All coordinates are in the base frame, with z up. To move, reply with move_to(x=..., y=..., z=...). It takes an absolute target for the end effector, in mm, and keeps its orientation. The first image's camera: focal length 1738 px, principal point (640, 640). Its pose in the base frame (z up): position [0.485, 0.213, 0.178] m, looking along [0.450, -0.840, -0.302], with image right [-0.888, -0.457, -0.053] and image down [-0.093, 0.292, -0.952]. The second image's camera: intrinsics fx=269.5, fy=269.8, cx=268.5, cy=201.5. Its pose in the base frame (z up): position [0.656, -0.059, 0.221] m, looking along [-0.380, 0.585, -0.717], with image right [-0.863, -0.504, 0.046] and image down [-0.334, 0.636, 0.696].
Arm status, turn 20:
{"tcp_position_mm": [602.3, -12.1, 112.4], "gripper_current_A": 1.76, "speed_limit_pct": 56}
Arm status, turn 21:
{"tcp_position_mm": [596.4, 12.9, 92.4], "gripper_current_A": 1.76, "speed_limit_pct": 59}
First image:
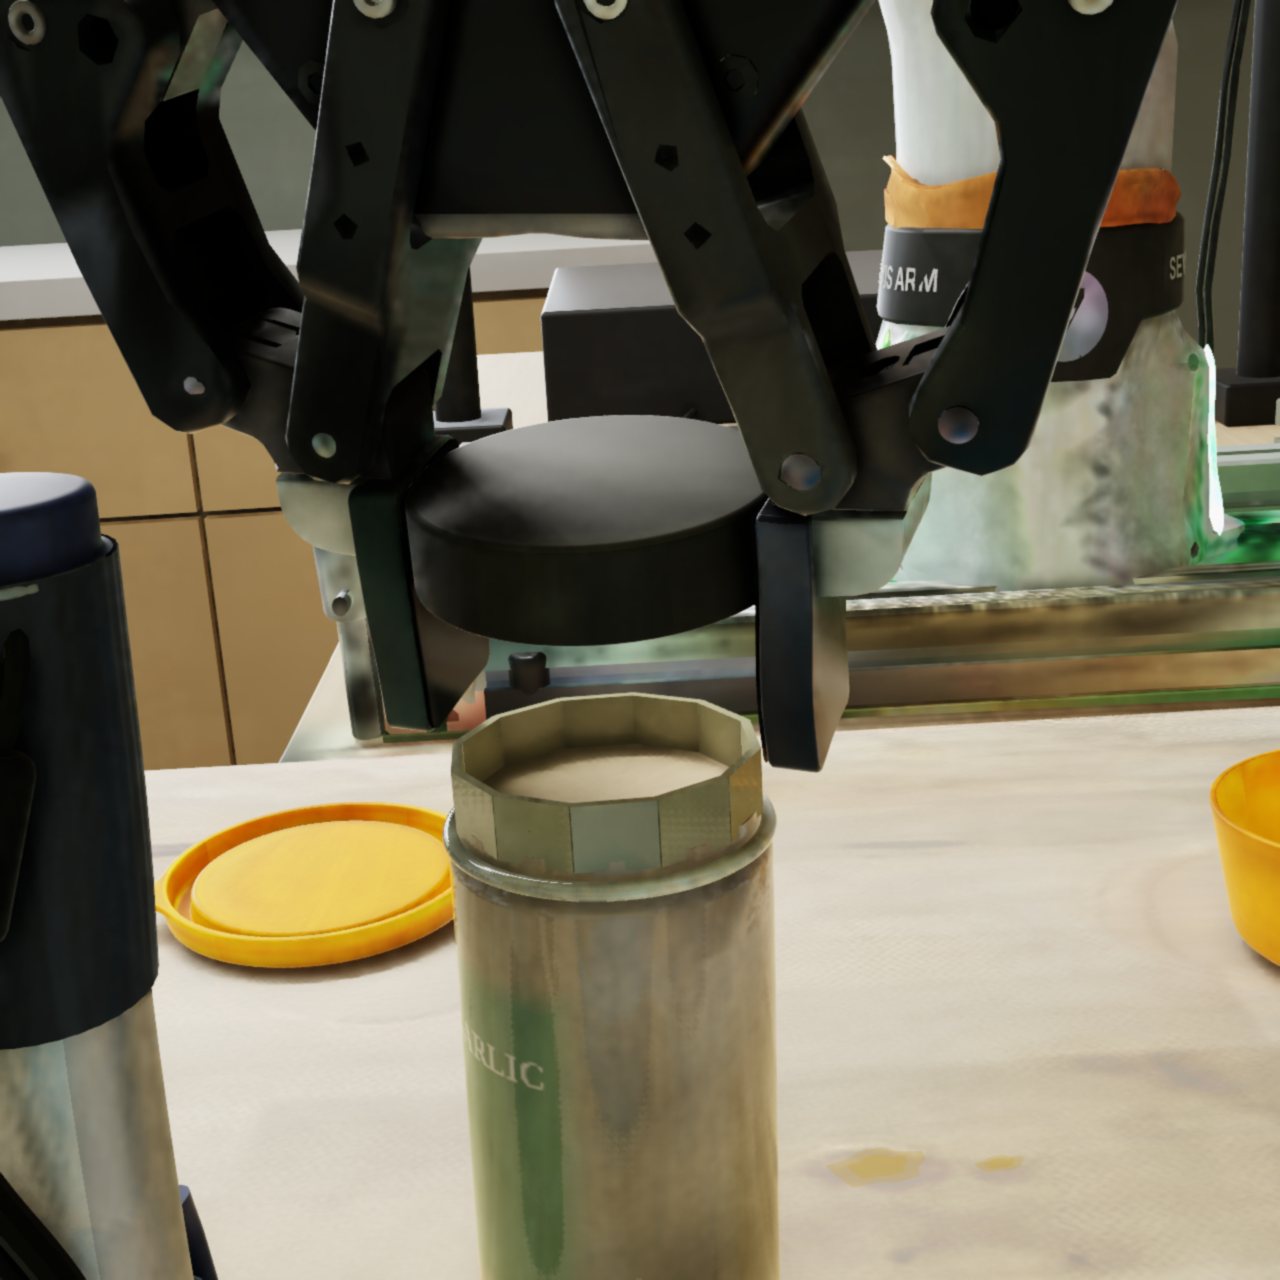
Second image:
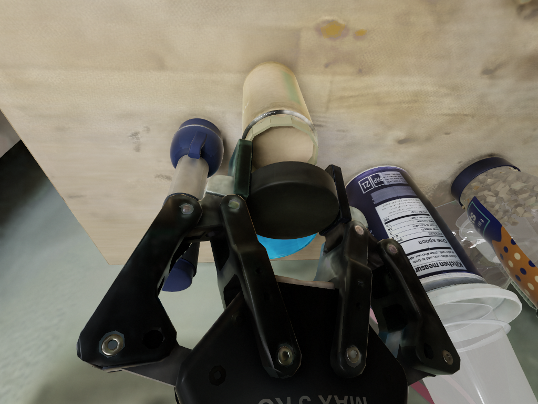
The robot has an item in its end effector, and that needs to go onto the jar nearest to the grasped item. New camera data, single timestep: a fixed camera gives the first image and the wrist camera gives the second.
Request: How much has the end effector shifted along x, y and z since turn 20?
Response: [-5.9, 25.0, -20.0]
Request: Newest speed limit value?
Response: 59%
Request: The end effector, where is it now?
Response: [596.4, 12.9, 92.4]
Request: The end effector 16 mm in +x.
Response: move_to(x=612.4, y=12.9, z=92.4)
